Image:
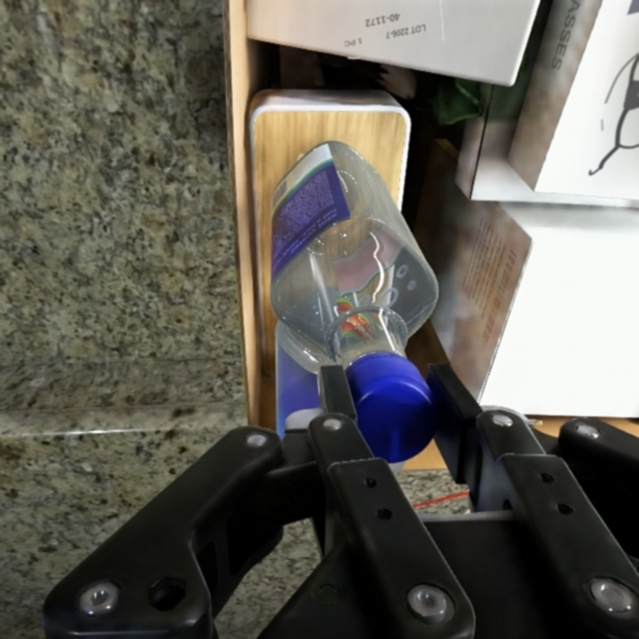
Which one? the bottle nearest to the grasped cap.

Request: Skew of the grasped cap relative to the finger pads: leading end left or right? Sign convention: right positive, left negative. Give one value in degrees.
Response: 0
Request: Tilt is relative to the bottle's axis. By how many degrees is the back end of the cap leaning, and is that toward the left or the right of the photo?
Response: 4°, toward the right.
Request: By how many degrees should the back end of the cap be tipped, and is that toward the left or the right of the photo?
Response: 4°, toward the left.
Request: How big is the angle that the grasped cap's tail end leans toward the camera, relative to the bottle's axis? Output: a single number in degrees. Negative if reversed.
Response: 17
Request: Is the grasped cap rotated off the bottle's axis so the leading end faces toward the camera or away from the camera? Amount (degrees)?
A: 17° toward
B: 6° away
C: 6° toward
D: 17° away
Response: D
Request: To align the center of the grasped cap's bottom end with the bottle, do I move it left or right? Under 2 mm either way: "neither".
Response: neither
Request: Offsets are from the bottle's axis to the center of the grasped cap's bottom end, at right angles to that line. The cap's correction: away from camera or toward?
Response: Toward the camera.
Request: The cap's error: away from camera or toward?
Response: Away from the camera.
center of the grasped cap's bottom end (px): (380, 393)
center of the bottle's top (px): (374, 376)
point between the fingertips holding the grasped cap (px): (382, 389)
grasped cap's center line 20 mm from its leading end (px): (391, 421)
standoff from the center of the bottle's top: 7.3 mm
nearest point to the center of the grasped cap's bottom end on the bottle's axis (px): (378, 390)
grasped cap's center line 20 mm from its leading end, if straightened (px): (391, 437)
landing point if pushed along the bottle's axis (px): (376, 379)
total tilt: 18°
